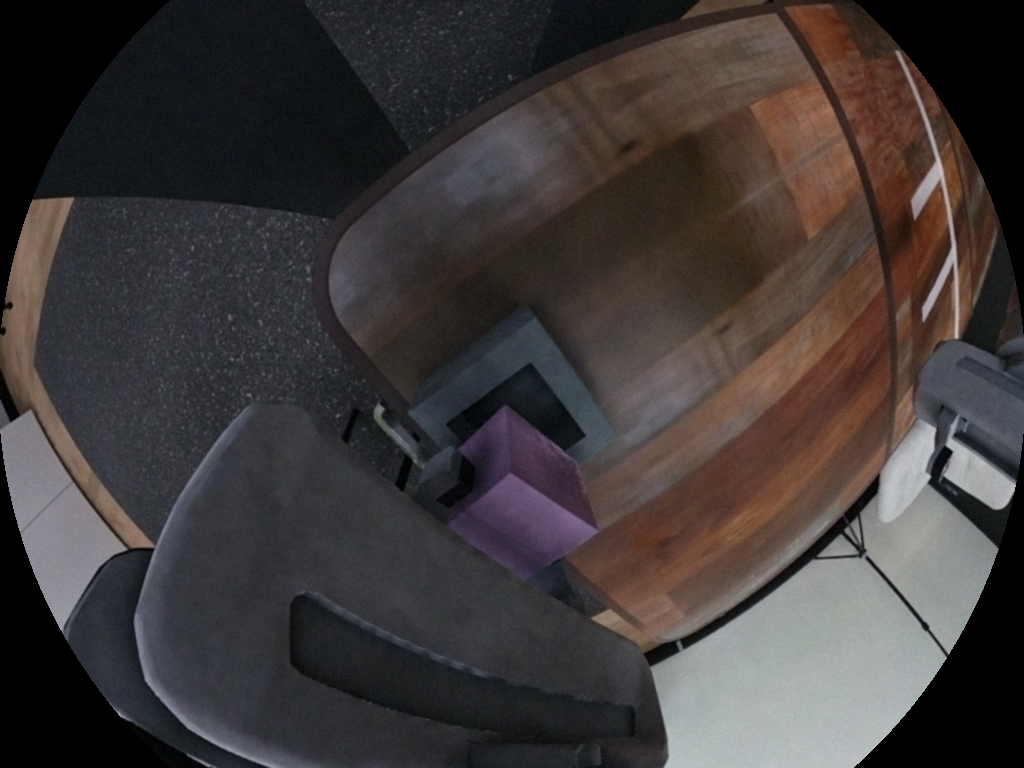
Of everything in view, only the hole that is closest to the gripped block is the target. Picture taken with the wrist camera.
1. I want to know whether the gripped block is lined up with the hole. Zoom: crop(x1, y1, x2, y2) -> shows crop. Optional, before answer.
crop(340, 260, 650, 570)
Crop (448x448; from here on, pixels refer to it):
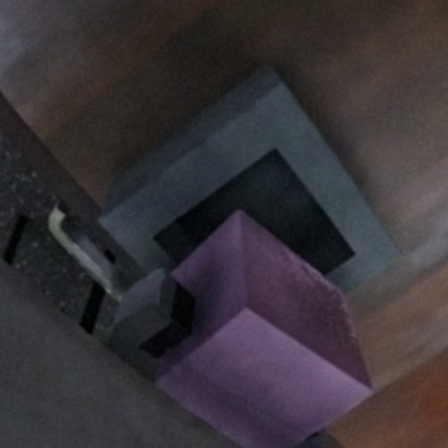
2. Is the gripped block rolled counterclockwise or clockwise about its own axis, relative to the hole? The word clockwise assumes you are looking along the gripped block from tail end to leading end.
Counterclockwise
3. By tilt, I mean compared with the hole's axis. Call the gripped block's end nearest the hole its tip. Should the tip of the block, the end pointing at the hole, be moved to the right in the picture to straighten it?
No
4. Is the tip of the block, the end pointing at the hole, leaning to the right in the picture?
Yes
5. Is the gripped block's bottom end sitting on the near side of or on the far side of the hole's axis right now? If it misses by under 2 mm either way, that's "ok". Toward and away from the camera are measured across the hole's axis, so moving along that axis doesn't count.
Far side
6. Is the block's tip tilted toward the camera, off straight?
Yes.
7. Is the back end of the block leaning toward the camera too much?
No
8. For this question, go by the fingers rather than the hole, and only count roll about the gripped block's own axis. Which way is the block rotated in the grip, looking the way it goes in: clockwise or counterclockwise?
counterclockwise
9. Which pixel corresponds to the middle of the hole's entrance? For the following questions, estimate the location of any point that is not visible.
(257,247)
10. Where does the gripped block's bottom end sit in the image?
(242,295)
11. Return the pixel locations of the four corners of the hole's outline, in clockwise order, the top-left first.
(151,237), (275,146), (356,254), (241,330)
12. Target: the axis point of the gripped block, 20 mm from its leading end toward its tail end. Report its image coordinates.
(244,334)
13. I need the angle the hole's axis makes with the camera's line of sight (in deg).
29
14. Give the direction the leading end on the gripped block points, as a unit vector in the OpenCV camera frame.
[-0.05, -0.42, 0.91]
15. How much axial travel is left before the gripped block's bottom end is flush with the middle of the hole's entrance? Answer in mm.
4.7 mm
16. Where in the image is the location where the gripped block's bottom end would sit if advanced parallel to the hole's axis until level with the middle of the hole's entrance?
(241,288)
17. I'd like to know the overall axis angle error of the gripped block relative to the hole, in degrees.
5
